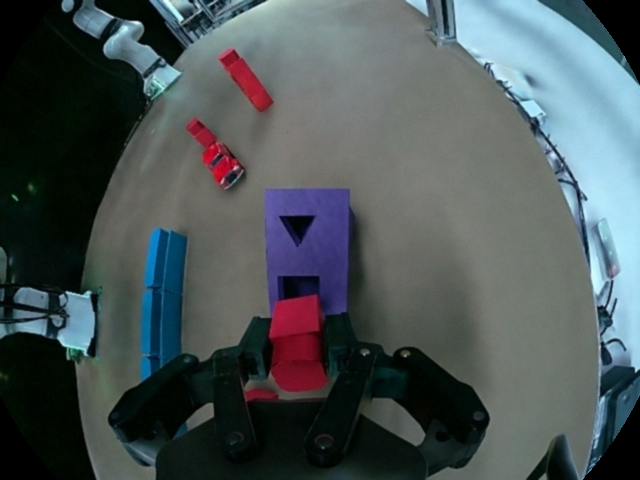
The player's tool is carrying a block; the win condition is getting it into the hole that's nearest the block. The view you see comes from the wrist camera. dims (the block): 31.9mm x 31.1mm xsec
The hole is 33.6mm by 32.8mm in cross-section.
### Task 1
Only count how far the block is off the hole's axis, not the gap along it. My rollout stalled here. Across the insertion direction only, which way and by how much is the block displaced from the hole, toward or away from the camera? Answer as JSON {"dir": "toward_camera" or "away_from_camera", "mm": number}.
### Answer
{"dir": "away_from_camera", "mm": 8.8}
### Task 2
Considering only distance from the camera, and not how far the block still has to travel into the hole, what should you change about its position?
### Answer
Move it closer to the camera
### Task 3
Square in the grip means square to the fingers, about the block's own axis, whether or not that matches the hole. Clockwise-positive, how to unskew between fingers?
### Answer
+8°
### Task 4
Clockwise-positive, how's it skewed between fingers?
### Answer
-8°
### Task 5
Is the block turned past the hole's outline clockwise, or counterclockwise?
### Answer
counterclockwise
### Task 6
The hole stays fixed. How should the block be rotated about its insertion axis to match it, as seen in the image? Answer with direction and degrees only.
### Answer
clockwise 12 degrees
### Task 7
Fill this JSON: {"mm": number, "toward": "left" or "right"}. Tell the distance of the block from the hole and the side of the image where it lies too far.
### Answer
{"mm": 3.4, "toward": "right"}
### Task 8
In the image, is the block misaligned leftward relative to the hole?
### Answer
No
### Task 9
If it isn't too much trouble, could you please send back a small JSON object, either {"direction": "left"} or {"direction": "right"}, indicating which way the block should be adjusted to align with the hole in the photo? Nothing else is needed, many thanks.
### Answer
{"direction": "left"}
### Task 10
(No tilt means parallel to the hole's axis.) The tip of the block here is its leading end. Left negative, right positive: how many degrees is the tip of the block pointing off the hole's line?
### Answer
-2°
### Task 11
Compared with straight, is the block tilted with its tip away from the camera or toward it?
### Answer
It's tilted with its tip toward the camera.
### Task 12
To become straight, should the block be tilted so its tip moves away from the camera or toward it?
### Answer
It should be tilted so its tip moves away from the camera.
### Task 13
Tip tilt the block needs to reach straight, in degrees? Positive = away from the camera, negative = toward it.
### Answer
+11°
